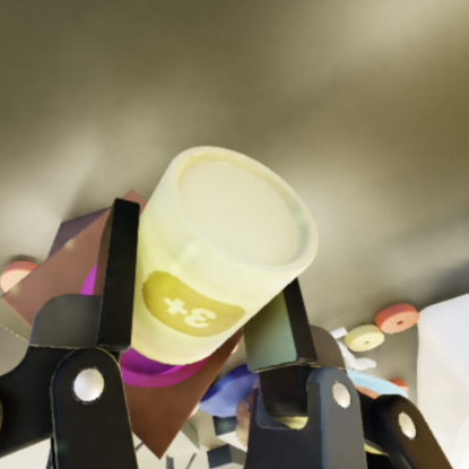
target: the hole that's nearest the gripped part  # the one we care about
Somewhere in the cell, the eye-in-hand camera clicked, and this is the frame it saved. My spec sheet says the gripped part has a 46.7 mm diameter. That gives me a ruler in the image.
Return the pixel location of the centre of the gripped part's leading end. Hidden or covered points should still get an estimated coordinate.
[171, 294]
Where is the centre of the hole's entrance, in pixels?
[153, 306]
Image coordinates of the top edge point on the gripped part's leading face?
[166, 241]
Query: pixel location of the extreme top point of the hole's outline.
[154, 249]
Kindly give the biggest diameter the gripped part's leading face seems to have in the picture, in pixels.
135 px
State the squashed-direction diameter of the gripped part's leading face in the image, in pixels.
113 px
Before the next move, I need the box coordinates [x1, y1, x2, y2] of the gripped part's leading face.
[105, 240, 229, 364]
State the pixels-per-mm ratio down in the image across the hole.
2.5
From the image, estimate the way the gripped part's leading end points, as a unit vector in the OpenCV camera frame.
[-0.33, 0.57, 0.75]
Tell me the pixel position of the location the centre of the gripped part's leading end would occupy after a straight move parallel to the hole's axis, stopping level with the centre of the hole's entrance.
[162, 306]
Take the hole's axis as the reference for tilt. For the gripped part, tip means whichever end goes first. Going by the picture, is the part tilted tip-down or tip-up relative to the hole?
tip-down
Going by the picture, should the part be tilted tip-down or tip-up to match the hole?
tip-up
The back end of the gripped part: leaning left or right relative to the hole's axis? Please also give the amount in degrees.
Right, 10 degrees
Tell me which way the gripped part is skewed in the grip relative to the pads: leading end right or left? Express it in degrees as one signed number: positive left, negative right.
-2
